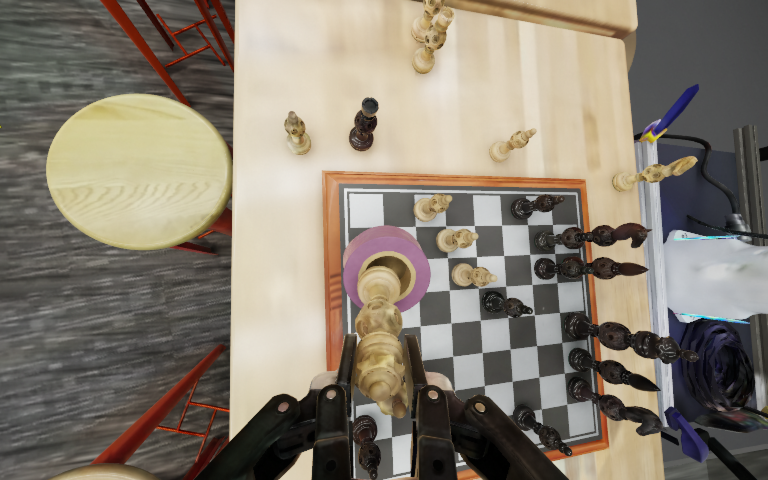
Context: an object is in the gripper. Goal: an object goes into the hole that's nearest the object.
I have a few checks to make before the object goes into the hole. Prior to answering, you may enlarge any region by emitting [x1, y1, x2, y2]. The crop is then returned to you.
[310, 220, 510, 420]
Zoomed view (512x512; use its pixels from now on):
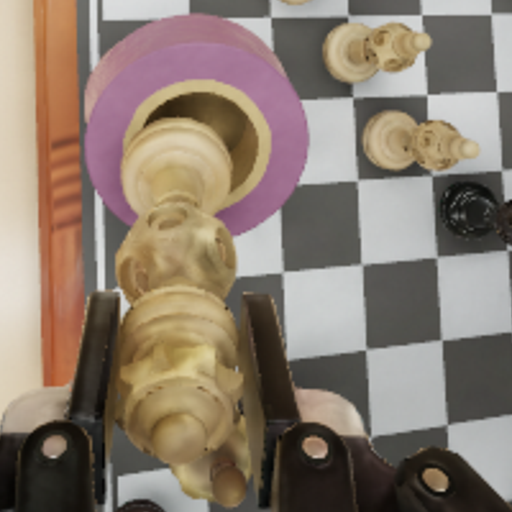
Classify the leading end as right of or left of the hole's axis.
left
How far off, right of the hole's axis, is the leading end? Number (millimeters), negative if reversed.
-7.9
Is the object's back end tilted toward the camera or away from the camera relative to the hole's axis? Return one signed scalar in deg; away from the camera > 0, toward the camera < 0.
-1.2
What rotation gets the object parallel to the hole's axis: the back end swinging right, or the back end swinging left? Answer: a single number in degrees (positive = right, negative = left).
+0.9
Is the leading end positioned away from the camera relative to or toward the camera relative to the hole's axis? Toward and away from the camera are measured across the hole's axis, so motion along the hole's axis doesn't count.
away
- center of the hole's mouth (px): [198, 149]
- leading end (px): [176, 167]
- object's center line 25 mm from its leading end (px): [179, 207]
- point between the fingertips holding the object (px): [181, 322]
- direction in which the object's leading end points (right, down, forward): [-0.05, -0.32, 0.95]
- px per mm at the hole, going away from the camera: 2.7
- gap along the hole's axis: 2.7 mm
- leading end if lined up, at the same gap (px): [198, 153]
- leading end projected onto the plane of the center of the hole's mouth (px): [176, 163]
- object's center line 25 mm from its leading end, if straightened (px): [180, 209]
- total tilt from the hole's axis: 1.5°
